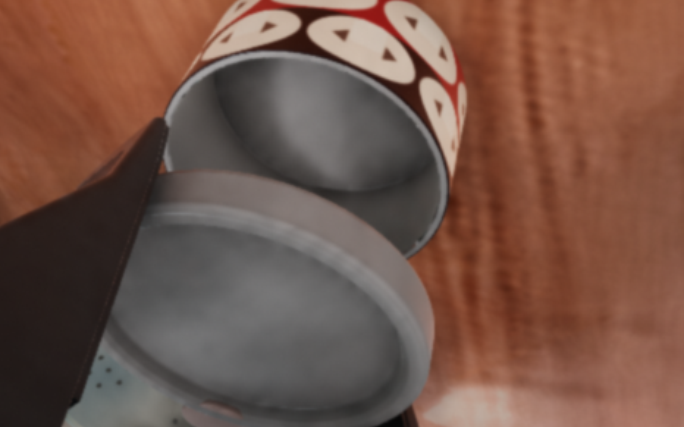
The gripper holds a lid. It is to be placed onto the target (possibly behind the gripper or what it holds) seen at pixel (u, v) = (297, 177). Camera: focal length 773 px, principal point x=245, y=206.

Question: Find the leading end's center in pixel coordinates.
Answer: x=253, y=299

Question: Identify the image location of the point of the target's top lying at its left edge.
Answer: x=159, y=123

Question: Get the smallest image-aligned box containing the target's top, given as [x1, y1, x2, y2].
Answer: [159, 49, 449, 279]

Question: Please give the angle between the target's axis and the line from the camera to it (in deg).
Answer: 44°

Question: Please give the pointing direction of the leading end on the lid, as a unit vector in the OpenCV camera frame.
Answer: [0.28, -0.70, 0.65]

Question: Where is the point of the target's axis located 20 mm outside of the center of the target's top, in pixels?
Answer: x=271, y=244

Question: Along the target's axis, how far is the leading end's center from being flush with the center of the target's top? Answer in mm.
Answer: 31.5 mm

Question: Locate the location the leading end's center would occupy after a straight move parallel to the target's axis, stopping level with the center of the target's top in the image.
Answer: x=296, y=188

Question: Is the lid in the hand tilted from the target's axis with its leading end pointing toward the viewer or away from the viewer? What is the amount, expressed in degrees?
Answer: toward, 2°

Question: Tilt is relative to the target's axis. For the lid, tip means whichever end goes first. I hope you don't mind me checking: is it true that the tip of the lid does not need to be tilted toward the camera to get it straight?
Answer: Yes

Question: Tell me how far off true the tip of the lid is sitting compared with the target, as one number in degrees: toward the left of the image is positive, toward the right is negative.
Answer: 2°

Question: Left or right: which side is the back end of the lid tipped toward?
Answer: Right

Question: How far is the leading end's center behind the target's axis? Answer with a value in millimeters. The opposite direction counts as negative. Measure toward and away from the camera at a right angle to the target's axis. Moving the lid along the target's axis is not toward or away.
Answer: 3.1

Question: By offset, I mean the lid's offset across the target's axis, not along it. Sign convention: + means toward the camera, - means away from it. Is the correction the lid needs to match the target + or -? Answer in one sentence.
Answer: The correction is +.
